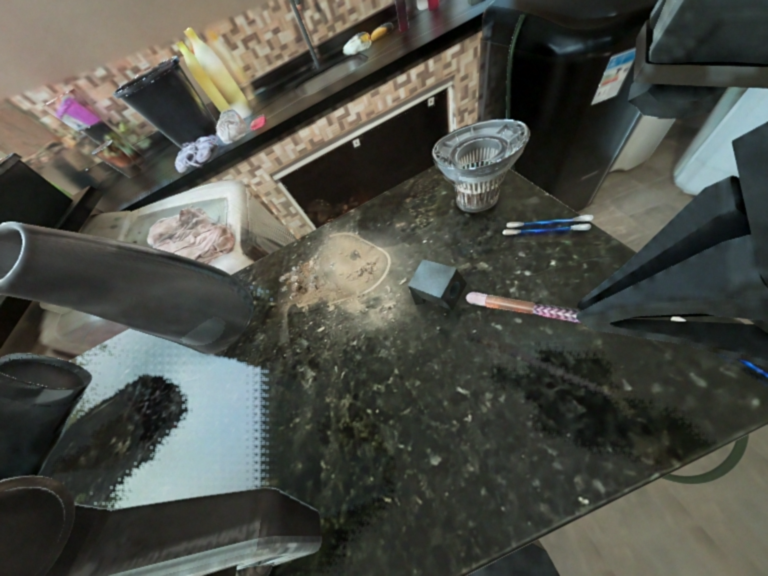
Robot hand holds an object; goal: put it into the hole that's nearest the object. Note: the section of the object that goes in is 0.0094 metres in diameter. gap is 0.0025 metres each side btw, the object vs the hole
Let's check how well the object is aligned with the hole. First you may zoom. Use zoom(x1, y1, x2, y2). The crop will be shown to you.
zoom(430, 260, 530, 360)
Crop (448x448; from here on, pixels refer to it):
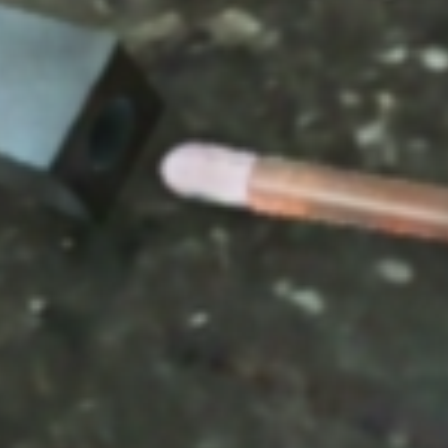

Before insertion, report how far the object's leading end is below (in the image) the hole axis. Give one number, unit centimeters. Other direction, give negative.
0.24

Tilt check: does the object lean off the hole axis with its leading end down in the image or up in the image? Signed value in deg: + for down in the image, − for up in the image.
9

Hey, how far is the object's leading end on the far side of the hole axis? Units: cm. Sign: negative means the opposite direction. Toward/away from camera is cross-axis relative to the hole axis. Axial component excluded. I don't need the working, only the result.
-0.14

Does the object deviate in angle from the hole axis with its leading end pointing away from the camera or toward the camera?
toward

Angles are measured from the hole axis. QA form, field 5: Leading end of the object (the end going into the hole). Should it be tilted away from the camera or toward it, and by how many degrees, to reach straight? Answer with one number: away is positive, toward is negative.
7°
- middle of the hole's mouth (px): (111, 133)
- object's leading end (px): (164, 166)
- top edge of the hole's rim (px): (124, 97)
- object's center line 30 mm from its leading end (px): (347, 196)
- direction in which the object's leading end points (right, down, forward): [-0.77, -0.14, 0.62]
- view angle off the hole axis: 61°
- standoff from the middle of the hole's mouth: 1.30 cm
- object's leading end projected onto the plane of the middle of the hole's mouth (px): (103, 144)
